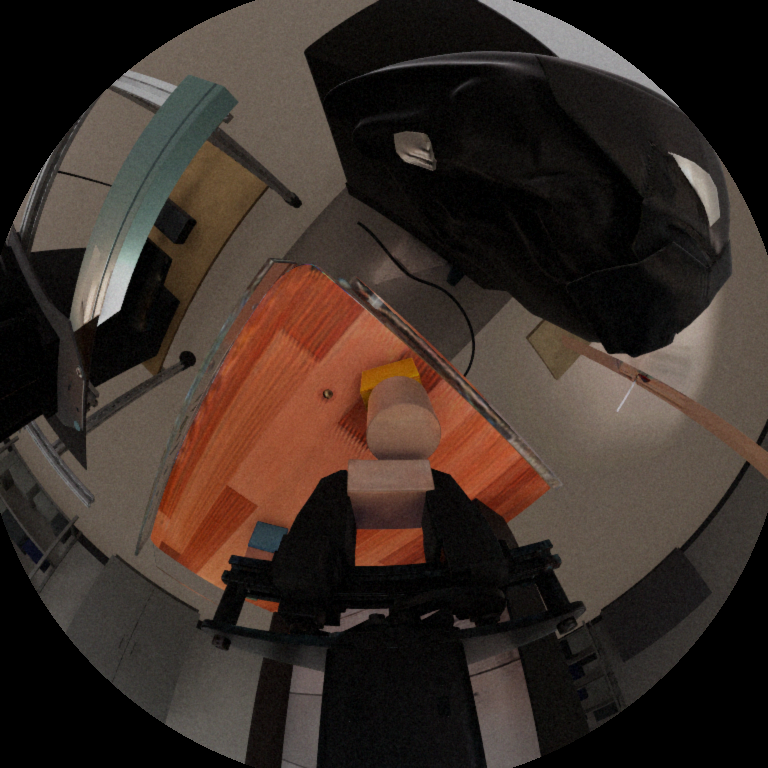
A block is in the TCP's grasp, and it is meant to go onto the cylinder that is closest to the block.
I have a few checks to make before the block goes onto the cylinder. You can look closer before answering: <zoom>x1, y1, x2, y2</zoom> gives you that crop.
<zoom>260, 340, 490, 570</zoom>
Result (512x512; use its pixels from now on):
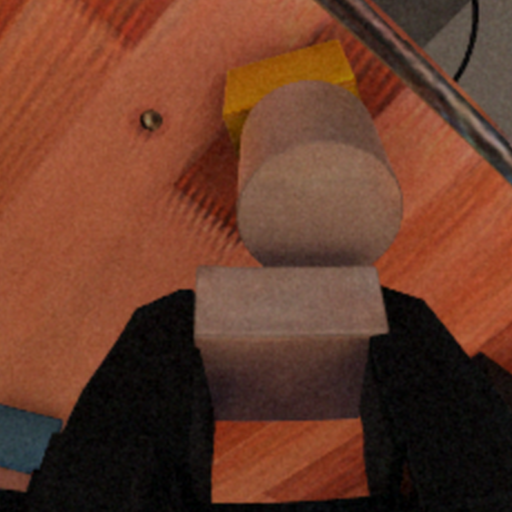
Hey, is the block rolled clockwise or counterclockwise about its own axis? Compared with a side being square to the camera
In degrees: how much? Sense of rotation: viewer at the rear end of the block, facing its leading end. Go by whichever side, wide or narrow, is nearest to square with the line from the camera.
6 degrees clockwise
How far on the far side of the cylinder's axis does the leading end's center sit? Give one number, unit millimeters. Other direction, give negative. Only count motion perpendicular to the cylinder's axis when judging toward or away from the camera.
17.6
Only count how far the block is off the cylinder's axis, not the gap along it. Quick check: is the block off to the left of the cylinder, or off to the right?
It's off to the left.
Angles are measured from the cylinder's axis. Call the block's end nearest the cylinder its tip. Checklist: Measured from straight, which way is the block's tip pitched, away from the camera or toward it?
The tip is pitched 12° toward the camera.
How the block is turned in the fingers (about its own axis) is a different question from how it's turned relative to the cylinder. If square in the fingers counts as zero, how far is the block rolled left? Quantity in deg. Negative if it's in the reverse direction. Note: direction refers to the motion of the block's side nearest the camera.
-6
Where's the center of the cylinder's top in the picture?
(321, 217)
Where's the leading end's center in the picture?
(281, 316)
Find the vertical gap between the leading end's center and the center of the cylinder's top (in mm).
4.3
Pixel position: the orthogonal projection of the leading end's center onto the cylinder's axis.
(323, 231)
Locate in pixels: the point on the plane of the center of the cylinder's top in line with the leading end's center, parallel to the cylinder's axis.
(280, 301)
